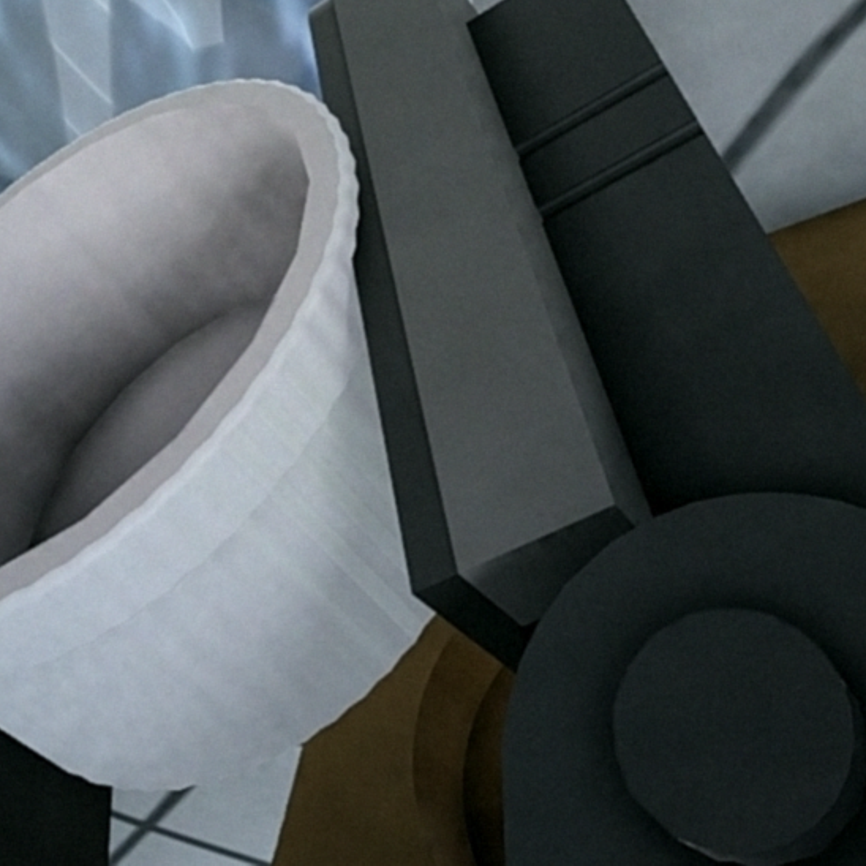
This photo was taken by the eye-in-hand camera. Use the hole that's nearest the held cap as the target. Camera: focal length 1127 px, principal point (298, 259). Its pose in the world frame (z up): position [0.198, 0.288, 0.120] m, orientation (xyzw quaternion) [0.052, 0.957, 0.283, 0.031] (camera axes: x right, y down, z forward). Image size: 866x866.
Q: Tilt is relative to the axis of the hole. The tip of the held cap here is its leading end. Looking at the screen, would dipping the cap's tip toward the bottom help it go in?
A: No
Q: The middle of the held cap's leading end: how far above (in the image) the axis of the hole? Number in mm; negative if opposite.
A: -1.7
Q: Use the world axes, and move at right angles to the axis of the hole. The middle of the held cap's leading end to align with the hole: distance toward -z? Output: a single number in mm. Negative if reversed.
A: +1.5
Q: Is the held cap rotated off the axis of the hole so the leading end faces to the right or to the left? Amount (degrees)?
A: 0.0°
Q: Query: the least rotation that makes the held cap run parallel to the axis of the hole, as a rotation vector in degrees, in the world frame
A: [-6, -3, 1]
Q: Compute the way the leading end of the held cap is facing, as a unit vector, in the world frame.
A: [-0.42, 0.90, -0.11]
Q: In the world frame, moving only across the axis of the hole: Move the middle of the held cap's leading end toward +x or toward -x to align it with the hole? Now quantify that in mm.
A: 1.4 mm -x
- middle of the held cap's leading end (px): (245, 506)
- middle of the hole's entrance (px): (589, 740)
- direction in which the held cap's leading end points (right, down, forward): [0.53, 0.65, 0.54]
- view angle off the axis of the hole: 26.1°
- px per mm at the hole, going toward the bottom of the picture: 12.9
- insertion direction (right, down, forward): [0.53, 0.58, 0.62]
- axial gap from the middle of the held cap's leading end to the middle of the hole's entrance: 47.1 mm
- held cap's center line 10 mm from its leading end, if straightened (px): (129, 415)
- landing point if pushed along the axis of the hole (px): (574, 766)
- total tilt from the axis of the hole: 6.3°
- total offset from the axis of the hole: 2.4 mm
